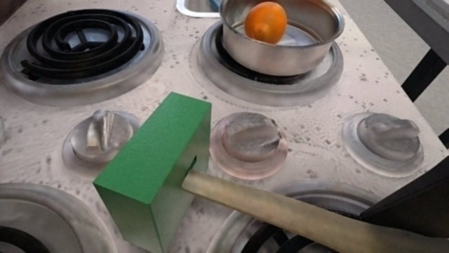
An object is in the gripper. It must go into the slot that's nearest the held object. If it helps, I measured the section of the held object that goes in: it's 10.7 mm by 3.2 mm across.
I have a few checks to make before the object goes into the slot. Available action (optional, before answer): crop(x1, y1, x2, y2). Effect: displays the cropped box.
crop(160, 110, 280, 230)
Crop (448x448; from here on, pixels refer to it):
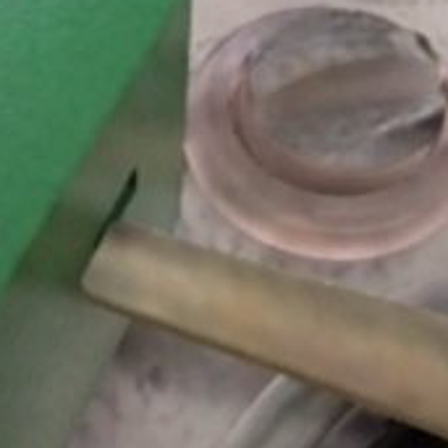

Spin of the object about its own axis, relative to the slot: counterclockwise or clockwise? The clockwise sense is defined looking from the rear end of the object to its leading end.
counterclockwise

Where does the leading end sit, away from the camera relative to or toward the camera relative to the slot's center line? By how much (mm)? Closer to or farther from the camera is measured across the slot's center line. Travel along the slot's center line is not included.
3.3 mm toward

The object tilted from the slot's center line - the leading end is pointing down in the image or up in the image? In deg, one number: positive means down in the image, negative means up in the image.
0

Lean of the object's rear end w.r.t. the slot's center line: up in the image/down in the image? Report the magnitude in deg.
0 deg

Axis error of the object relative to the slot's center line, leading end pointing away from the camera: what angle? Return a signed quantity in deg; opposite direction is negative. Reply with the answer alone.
1

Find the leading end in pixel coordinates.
(97, 256)

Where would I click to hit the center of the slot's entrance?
(116, 213)

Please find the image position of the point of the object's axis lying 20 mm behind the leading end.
(249, 312)

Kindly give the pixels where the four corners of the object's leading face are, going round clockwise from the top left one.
(113, 215), (116, 226), (80, 299), (76, 289)

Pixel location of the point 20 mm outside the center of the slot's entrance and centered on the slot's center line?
(264, 264)

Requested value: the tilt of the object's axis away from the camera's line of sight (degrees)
74

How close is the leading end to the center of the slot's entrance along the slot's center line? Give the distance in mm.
0.5 mm

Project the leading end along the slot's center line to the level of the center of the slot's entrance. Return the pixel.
(93, 255)

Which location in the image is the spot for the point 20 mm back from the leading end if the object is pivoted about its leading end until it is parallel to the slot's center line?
(250, 311)
